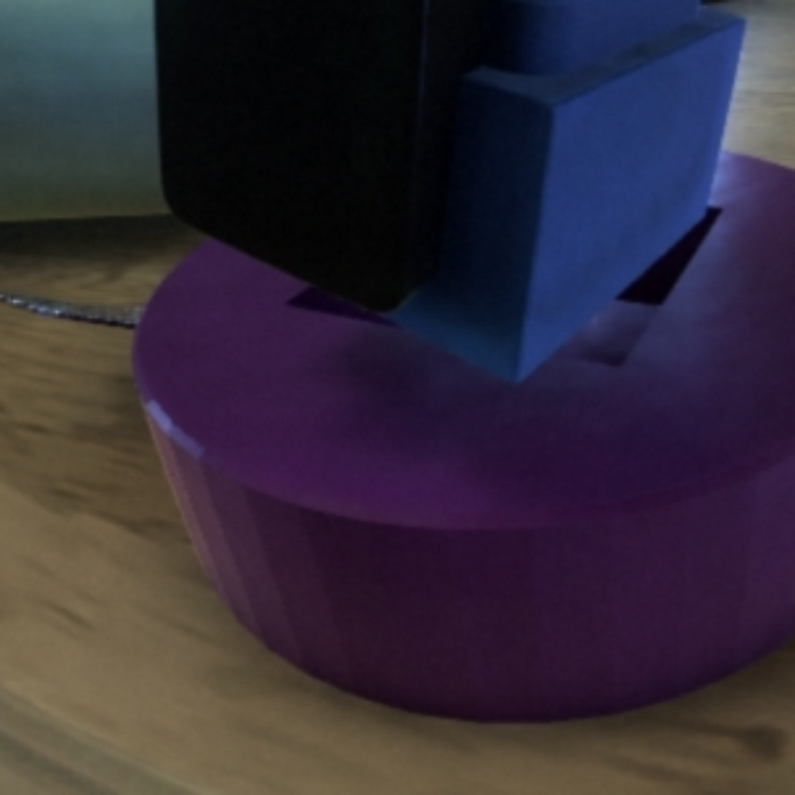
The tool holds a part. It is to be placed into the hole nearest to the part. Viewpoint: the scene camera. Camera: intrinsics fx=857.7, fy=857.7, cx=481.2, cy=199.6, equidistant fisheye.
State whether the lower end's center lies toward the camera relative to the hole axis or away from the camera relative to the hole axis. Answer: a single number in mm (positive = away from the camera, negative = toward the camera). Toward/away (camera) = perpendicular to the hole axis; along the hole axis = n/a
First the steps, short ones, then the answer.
Lower end at (464, 216), hole at (519, 253)
Gap along the axis ≈ 11.1 mm
Pushed straight in, it lands at (477, 329)
Its miss has a component of 70.3 px toward the camera
Scale that way ≈ 4.53 px/mm
Offset = 70.3 / 4.53 = 15.5 mm
So: -15.5
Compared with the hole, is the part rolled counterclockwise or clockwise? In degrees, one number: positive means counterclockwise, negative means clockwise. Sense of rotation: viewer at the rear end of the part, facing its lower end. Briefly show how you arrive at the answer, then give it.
Across its lower end, its midline runs from (328, 158) to (630, 287)
Matched to the hole, that would run from (314, 165) to (641, 275)
So it's rolled about 8° clockwise
So: -8
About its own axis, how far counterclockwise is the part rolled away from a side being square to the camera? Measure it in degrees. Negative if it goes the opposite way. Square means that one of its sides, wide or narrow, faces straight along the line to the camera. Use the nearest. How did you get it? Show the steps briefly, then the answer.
Across its lower end, its midline runs from (328, 158) to (630, 287)
Square to the camera, that would run from (279, 199) to (648, 233)
So it's rolled about 34° clockwise
So: -34
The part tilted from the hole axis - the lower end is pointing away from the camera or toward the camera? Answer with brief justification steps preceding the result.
If it were straight, the part would be seen about 68° from end-on
It's seen about 61° from end-on
Its rear end leans 68 - 61 = 7° toward the camera, so its lower end points away from the camera
So: away
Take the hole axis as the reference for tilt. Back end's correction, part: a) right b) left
b
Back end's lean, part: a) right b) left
a
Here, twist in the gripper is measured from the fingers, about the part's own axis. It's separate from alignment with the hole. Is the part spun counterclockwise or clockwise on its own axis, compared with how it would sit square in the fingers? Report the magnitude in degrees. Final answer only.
5 deg clockwise
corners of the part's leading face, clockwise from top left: (197, 216), (431, 115), (706, 216), (519, 389)
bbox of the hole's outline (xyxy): [283, 183, 723, 367]
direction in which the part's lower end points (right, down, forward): [-0.09, 0.88, 0.46]
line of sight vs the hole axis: 65 deg
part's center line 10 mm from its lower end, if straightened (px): (451, 103)
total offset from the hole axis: 16.3 mm
